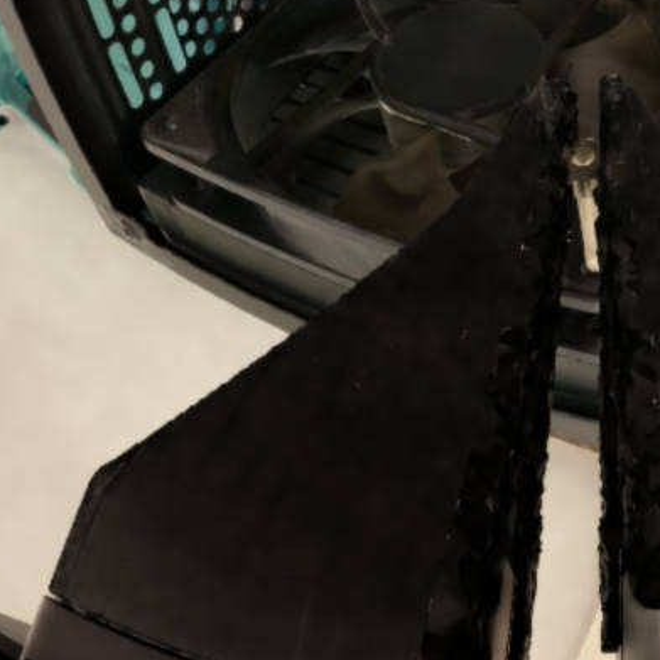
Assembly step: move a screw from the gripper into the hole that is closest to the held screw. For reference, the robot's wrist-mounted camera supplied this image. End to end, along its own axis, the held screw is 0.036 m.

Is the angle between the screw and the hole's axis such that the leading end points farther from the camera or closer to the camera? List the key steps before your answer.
If it were straight, the screw would be seen about 36° from end-on
It's seen about 26° from end-on
Its rear end leans 36 - 26 = 10° closer to the camera, so its leading end points farther from the camera
Answer: farther
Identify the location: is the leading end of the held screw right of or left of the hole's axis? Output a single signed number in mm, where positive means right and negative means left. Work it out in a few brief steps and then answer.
Leading end at [596, 264], hole at [594, 268]
Gap along the axis ≈ 2.0 mm
Pushed straight in, it lands at [597, 270]
Its miss has a component of 2.6 px right
Scale that way ≈ 5.72 px/mm
Offset = 2.6 / 5.72 = 0.5 mm
Answer: +0.5
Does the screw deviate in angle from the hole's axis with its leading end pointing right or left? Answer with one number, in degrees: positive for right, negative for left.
+1
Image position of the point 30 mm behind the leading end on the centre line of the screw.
[585, 177]
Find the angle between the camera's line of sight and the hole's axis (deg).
36°
